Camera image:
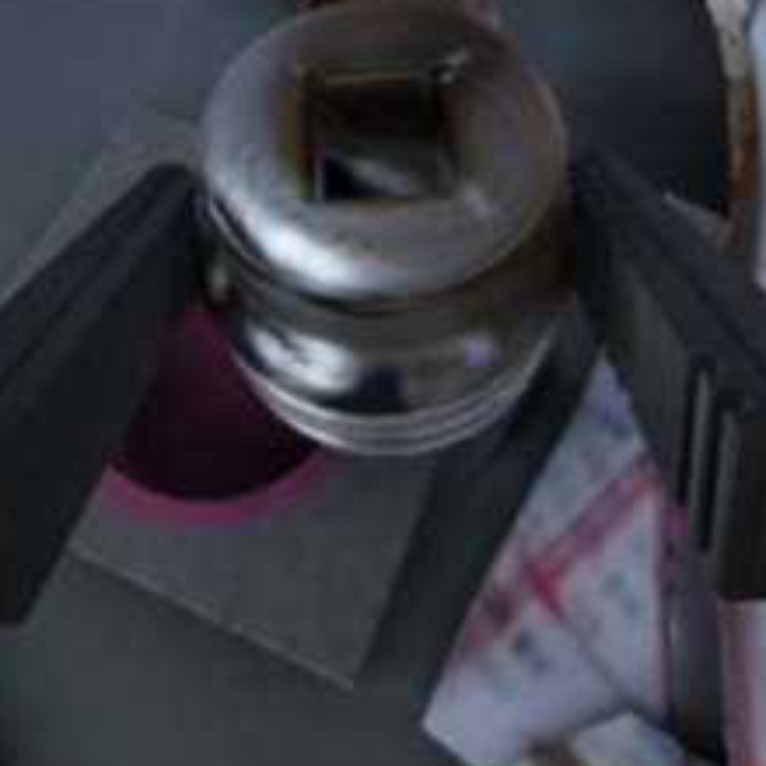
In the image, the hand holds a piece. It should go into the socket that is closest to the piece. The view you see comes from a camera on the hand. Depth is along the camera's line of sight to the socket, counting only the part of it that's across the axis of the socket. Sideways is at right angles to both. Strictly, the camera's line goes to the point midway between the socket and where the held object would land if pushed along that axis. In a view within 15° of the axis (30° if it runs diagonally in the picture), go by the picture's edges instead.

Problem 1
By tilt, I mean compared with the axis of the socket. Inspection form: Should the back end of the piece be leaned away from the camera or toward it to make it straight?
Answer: The back end should be leaned 4° toward the camera.

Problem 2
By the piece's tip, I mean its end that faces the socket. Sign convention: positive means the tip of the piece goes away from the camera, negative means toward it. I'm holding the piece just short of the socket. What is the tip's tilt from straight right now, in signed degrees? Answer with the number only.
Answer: -4

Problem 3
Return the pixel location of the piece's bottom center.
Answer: (389, 287)

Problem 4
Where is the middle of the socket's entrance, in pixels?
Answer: (218, 349)

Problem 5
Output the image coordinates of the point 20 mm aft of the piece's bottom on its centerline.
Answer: (386, 218)

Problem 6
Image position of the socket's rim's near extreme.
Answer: (261, 489)

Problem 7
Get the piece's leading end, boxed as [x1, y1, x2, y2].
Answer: [227, 150, 551, 456]

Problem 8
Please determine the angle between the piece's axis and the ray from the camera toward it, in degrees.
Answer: 22

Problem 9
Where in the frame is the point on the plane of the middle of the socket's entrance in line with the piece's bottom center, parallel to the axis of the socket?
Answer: (389, 338)

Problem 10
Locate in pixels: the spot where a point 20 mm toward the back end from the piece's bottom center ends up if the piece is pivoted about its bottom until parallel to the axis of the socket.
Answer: (389, 228)

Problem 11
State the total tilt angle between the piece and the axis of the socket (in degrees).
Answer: 4
